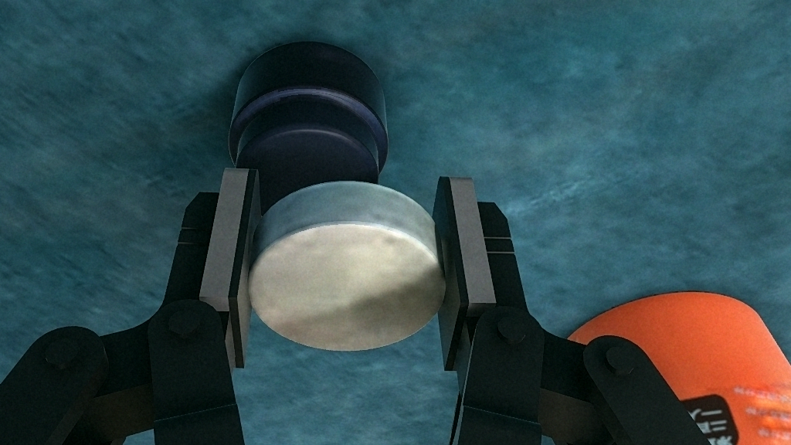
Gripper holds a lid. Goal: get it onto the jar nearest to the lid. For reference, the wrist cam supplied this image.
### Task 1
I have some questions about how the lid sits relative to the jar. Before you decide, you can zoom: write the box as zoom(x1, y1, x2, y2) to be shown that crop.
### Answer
zoom(160, 10, 530, 380)
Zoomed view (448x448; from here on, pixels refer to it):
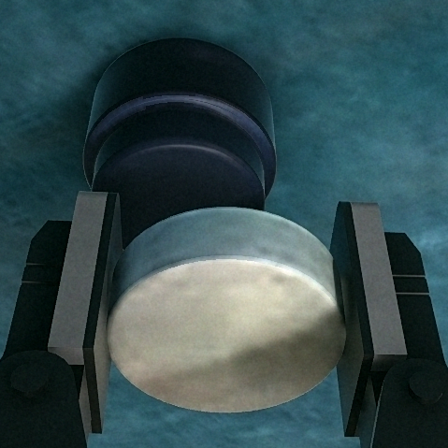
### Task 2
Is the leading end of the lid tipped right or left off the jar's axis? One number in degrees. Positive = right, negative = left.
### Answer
0
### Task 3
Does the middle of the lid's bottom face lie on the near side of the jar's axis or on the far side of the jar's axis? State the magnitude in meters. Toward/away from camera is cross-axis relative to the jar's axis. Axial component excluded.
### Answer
0.004 m to the near side
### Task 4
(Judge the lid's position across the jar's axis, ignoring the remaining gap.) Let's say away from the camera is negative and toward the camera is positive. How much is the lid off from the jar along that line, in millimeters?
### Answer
+4 mm
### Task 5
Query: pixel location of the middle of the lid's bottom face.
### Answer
(227, 289)
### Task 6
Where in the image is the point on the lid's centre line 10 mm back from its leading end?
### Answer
(226, 333)
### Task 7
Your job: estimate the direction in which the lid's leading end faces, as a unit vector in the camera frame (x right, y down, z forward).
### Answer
[-0.04, -0.71, 0.71]
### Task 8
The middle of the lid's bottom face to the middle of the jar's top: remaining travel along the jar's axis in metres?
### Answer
0.025 m
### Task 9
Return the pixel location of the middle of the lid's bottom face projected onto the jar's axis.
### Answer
(173, 304)
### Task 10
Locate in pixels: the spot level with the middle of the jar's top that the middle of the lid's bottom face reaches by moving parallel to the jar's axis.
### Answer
(227, 195)
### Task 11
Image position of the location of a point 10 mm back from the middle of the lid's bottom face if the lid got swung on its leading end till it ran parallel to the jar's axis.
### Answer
(227, 333)
